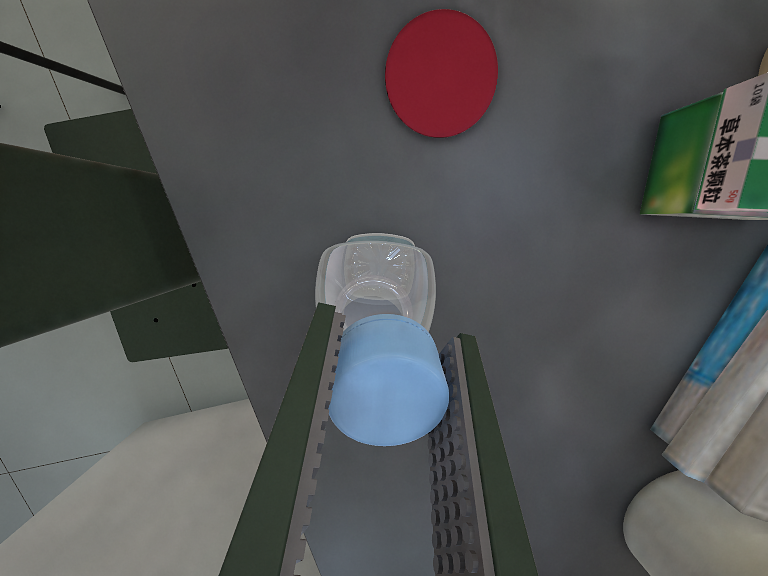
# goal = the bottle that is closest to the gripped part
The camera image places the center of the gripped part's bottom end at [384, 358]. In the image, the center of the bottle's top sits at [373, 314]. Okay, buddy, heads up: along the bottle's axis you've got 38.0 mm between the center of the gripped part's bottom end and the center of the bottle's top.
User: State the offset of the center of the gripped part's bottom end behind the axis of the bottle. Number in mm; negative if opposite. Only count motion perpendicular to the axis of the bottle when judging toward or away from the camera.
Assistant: 1.4
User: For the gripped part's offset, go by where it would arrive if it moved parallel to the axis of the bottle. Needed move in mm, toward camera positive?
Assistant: 1.4 mm
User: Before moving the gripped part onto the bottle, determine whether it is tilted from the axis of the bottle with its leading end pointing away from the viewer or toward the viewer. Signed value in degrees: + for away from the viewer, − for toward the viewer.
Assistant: -13
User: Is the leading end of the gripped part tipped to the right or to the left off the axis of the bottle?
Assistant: left
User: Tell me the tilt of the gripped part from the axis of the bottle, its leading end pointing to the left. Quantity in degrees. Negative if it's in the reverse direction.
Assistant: 4
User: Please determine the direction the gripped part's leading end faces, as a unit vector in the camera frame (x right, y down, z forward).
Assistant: [-0.05, -0.43, 0.90]
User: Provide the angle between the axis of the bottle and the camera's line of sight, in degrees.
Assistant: 18
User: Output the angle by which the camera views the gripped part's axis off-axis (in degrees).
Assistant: 38
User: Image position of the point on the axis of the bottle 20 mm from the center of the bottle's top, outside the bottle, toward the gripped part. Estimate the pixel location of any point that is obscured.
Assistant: [370, 331]
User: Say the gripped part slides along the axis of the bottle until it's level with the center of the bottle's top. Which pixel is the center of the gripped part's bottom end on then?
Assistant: [385, 318]
